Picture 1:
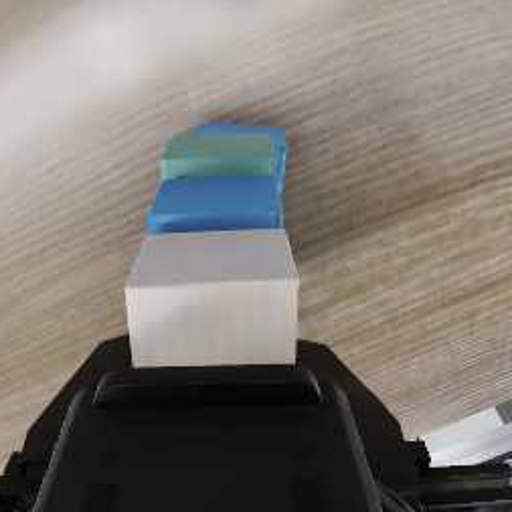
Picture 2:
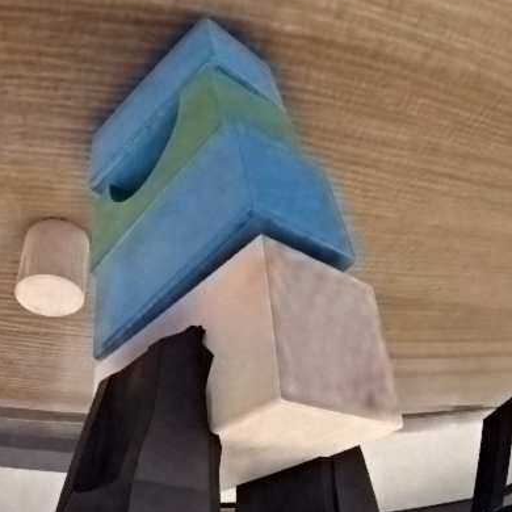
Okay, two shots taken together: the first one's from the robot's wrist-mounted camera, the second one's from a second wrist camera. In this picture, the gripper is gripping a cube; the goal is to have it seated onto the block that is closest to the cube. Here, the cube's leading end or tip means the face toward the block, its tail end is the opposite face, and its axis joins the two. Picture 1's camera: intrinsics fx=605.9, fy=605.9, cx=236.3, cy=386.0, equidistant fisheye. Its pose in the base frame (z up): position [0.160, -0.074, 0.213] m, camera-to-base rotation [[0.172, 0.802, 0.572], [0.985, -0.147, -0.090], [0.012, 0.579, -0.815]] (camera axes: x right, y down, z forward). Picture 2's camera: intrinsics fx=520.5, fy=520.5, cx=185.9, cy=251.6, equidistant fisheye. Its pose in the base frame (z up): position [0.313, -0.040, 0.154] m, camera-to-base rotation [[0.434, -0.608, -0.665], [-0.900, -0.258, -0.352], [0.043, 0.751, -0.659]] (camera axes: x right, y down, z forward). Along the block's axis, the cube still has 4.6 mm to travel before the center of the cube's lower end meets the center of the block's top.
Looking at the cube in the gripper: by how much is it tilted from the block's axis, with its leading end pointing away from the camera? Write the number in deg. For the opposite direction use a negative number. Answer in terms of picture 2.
-2
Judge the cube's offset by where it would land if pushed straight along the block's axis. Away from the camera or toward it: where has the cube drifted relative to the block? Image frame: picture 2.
Toward it
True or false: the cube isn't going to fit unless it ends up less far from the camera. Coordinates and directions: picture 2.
False
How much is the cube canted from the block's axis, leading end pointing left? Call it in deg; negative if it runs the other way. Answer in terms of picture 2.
-2
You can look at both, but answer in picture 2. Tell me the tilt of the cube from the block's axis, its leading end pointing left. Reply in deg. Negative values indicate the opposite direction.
-2
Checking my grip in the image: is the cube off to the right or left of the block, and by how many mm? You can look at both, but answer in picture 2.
Right, 1.3 mm
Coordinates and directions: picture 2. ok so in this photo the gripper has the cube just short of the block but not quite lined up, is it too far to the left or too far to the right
too far to the right
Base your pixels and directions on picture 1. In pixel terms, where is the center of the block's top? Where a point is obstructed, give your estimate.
[218, 336]
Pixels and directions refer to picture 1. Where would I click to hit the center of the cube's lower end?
[218, 354]
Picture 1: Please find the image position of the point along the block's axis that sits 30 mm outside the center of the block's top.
[216, 414]
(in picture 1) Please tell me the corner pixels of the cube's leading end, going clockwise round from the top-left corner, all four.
[145, 231], [285, 228], [278, 454], [165, 456]
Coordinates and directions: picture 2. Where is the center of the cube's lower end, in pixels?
[220, 331]
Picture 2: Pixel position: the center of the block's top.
[212, 318]
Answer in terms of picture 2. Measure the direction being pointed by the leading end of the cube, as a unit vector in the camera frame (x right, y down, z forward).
[-0.01, -0.78, 0.62]
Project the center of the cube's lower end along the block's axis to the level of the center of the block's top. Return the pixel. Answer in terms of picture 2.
[218, 314]
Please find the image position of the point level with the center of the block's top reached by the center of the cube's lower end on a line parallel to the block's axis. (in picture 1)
[219, 343]
